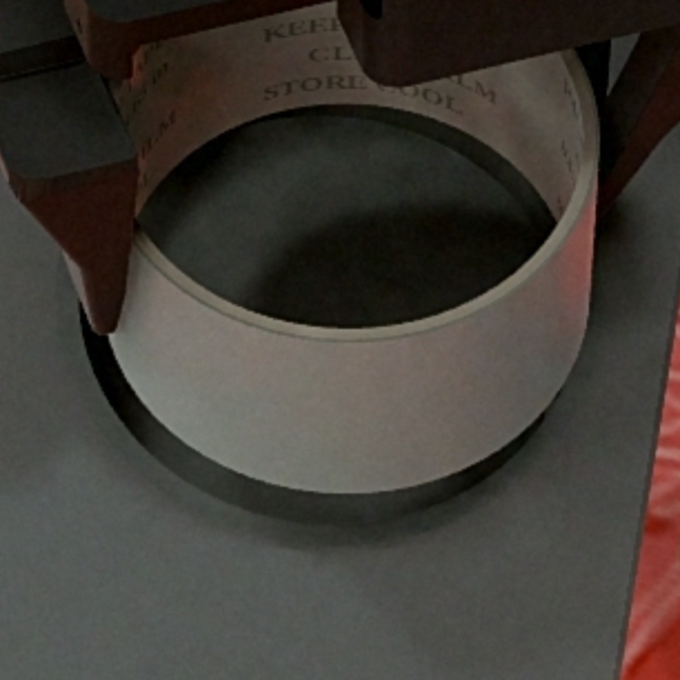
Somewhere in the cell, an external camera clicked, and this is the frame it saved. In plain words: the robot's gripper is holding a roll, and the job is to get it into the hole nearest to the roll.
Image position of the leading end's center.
(345, 288)
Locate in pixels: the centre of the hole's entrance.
(329, 297)
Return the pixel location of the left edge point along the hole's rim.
(79, 271)
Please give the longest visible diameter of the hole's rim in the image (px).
501
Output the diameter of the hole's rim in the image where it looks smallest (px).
444
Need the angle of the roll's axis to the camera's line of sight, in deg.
34
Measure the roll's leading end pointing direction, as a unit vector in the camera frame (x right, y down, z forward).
[0.00, 0.55, 0.83]
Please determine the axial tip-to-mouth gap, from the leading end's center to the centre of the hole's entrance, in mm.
16
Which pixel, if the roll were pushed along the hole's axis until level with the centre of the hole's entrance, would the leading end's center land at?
(341, 329)
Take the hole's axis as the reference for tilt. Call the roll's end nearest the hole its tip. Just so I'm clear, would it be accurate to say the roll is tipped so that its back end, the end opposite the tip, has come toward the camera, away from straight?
No
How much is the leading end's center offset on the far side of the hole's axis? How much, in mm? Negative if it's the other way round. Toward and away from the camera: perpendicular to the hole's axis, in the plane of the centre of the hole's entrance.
-6
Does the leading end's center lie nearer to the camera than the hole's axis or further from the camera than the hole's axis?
Nearer
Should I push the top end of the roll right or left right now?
Right
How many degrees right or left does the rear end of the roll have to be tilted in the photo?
3° right.
